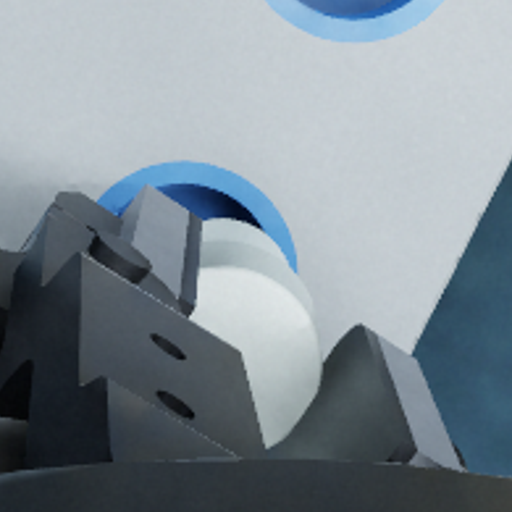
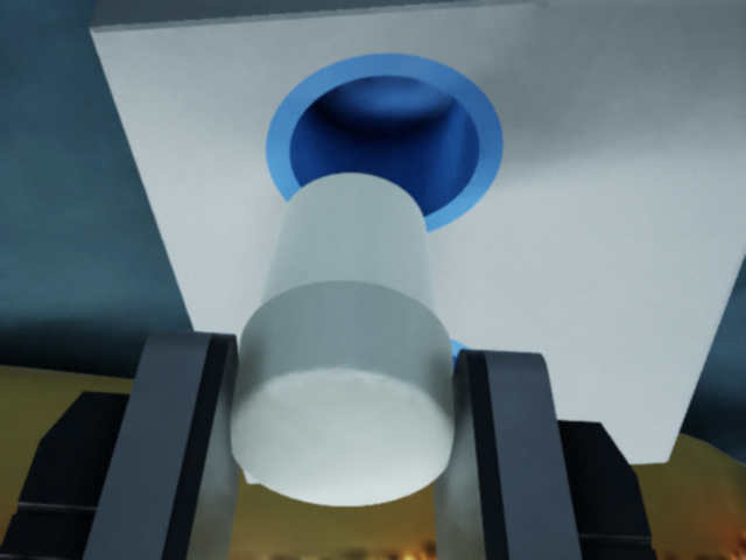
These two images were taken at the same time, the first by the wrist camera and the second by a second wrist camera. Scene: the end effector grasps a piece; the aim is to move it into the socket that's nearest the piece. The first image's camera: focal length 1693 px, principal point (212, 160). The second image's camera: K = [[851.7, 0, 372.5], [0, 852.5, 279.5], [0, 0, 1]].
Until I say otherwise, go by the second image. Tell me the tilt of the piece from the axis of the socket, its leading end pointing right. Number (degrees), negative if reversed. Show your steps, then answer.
Leading end at (353, 227)
30 mm back along its center line: (341, 447)
If it were straight, that would be at (355, 460)
The difference has a component of 13.1 px left
At about 11.2 px/mm, that's 13.1 / 11.2 = 1.2 mm
Its rear end leans asin(1.2 / 30) = 2° that way, so its leading end points right
Final answer: 2

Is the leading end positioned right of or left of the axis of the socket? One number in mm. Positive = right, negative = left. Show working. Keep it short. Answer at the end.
Leading end at (353, 227), socket at (384, 156)
Gap along the axis ≈ 9.3 mm
Pushed straight in, it lands at (352, 174)
Its miss has a component of 32.4 px left
Scale that way ≈ 8.33 px/mm
Offset = 32.4 / 8.33 = 3.9 mm
Final answer: -3.9

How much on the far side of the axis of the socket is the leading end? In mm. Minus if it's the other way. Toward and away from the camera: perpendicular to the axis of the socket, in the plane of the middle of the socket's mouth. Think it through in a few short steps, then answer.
Leading end at (353, 227), socket at (384, 156)
Gap along the axis ≈ 9.3 mm
Pushed straight in, it lands at (352, 174)
Its miss has a component of 17.0 px farther from the camera
Scale that way ≈ 6.44 px/mm
Offset = 17.0 / 6.44 = 2.6 mm
Final answer: 2.6

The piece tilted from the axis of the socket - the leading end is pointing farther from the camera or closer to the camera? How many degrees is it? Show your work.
If it were straight, the piece would be seen about 44° from end-on
It's seen about 40° from end-on
Its rear end leans 44 - 40 = 4° closer to the camera, so its leading end points farther from the camera
Final answer: farther, 4 degrees
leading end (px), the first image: (221, 285)
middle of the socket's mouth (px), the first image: (183, 274)
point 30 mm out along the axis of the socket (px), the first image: (176, 327)
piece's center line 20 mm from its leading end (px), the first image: (221, 336)
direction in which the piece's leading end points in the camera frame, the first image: [0.01, -0.20, 0.98]
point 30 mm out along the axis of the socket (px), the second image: (394, 358)
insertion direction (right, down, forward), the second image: [-0.02, -0.74, 0.67]
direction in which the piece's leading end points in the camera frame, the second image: [0.02, -0.69, 0.72]
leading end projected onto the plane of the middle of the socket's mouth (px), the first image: (221, 270)

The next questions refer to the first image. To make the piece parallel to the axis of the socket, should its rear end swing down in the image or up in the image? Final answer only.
up

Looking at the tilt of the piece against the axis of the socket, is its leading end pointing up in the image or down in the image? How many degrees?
up, 4 degrees
